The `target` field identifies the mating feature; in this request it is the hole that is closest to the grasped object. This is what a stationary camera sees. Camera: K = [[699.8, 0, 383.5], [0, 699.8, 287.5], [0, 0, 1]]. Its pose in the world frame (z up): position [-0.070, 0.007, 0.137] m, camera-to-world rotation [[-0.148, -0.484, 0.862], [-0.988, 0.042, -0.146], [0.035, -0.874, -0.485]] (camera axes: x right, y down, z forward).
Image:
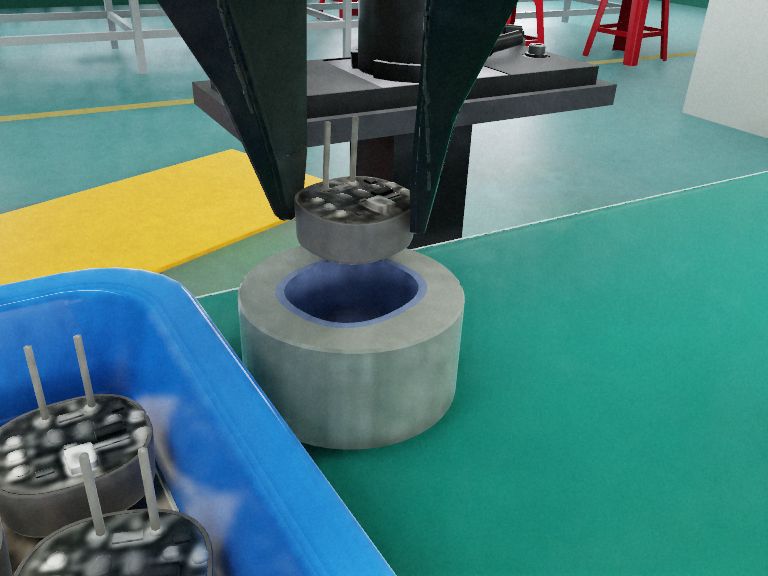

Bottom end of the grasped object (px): (355, 239)
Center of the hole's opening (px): (352, 287)
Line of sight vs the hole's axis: 61°
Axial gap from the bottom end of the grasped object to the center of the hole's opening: 6.1 mm
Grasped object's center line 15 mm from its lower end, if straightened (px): (356, 178)
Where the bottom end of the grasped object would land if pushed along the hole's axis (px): (354, 263)
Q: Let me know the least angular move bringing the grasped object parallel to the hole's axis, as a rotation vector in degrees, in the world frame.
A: [-2, 2, 0]
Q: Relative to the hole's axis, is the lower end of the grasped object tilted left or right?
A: Left
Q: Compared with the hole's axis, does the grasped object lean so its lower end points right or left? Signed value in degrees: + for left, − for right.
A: +2
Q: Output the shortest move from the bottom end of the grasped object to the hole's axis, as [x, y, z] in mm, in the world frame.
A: [-11.8, 1.9, 0.0]
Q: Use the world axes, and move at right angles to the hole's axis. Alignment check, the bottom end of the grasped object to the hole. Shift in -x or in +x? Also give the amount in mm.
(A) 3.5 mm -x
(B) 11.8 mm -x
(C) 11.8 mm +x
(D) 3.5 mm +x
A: B
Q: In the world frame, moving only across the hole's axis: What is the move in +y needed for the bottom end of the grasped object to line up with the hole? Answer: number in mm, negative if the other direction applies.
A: +1.9
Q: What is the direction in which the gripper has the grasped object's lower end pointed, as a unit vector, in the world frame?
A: [0.03, 0.03, -1.00]
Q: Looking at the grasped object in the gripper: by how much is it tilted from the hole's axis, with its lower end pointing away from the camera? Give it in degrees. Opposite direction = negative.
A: +1
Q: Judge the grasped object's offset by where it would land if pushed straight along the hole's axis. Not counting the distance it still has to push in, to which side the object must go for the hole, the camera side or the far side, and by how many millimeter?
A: To the camera side, 11.9 mm.
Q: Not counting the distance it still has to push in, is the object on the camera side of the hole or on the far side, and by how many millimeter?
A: On the far side, 11.9 mm.
